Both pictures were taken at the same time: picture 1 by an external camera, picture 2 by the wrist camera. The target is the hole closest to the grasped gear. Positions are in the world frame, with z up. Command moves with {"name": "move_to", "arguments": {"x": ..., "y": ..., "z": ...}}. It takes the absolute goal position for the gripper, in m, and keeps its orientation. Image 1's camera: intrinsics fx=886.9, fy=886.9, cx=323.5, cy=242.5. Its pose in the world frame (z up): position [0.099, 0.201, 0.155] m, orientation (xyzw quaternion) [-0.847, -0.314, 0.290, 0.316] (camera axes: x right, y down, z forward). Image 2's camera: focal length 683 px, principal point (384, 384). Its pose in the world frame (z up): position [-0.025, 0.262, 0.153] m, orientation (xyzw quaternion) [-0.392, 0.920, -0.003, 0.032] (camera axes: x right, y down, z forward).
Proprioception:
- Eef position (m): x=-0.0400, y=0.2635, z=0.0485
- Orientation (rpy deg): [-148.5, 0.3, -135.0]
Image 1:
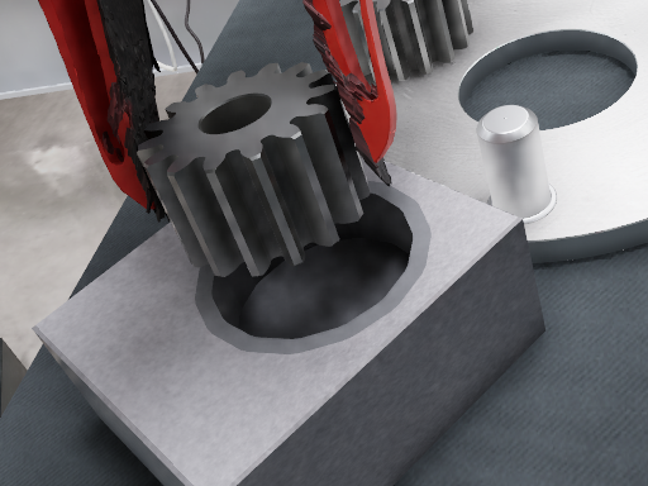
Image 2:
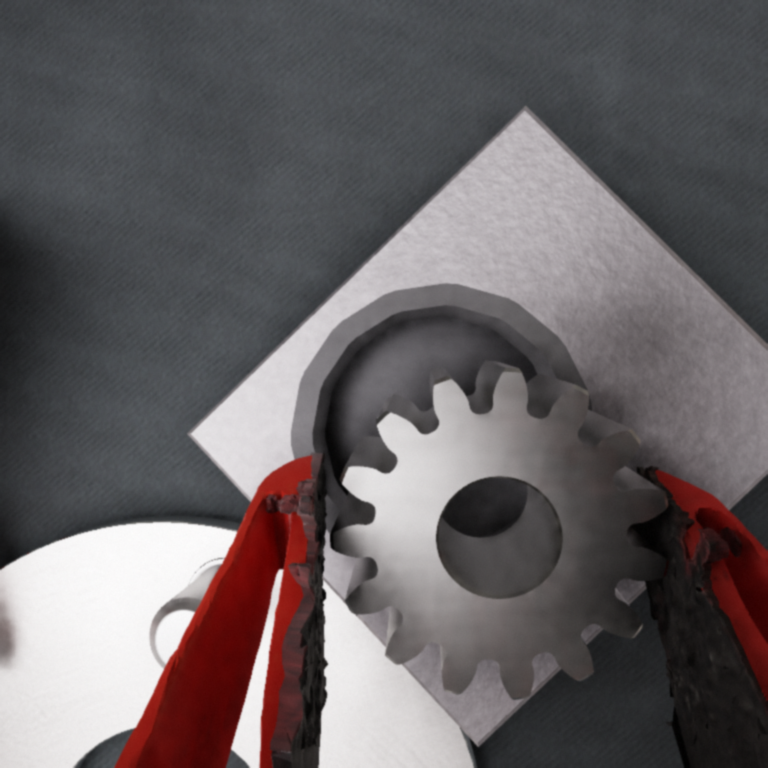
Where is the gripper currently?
x=-0.0400, y=0.2635, z=0.0485

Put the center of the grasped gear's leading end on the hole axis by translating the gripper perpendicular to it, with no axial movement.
{"name": "move_to", "arguments": {"x": -0.0292, "y": 0.2618, "z": 0.0485}}
